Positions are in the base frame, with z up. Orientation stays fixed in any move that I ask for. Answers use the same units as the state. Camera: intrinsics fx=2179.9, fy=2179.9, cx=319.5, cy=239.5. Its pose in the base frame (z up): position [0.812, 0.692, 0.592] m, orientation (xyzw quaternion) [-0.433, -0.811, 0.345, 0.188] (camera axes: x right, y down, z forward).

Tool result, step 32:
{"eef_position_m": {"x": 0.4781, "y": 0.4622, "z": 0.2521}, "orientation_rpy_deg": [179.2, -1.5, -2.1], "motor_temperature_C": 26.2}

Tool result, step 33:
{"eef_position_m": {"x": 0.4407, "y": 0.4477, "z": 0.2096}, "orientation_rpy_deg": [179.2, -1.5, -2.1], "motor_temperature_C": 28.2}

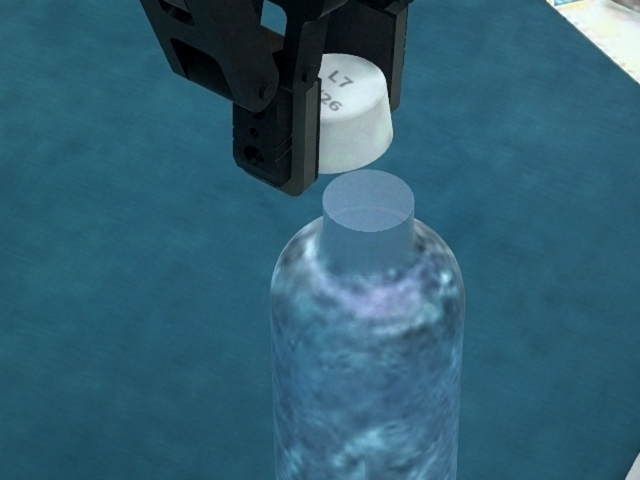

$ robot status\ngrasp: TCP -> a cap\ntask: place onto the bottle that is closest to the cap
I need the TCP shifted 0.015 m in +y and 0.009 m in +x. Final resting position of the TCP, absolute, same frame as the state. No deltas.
{"x": 0.4497, "y": 0.4627, "z": 0.2096}

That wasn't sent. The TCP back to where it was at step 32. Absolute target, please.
{"x": 0.4781, "y": 0.4622, "z": 0.2521}
